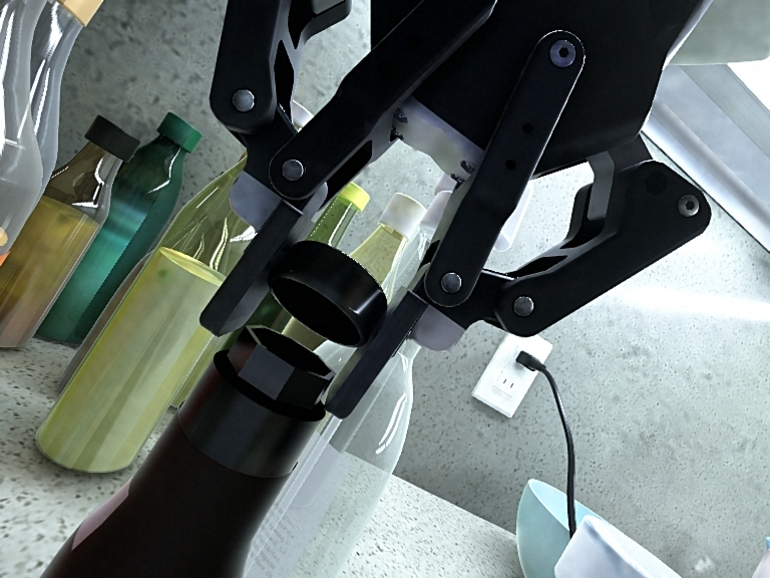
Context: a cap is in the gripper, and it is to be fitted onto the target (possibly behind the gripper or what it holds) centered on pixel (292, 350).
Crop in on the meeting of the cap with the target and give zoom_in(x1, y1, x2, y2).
zoom_in(240, 240, 420, 420)
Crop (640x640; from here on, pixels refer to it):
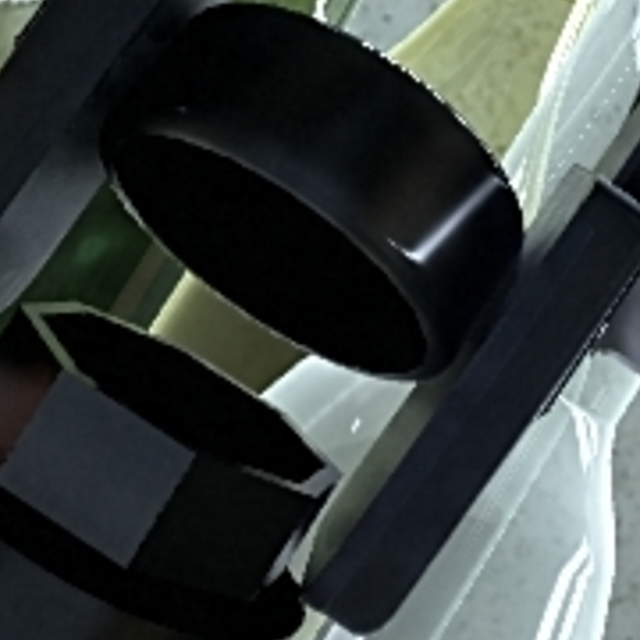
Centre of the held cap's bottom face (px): [267, 261]
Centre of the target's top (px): [189, 393]
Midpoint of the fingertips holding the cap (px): [135, 448]
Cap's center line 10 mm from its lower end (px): [338, 166]
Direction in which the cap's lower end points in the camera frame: [-0.48, 0.74, -0.47]
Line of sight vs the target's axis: 77°
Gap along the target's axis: 11.0 mm
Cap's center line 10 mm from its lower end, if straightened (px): [336, 151]
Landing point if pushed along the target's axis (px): [191, 384]

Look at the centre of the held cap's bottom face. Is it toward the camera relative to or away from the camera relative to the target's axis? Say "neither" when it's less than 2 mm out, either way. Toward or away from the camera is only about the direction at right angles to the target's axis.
Away

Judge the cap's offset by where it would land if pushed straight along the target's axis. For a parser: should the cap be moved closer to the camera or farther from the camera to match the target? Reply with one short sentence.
It should be moved closer to the camera.

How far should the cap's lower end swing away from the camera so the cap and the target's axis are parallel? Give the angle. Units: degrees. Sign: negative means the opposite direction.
26

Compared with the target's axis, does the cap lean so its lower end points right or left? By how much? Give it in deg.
Left, 4°

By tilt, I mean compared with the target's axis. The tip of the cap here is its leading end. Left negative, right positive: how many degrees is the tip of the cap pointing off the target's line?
-4°
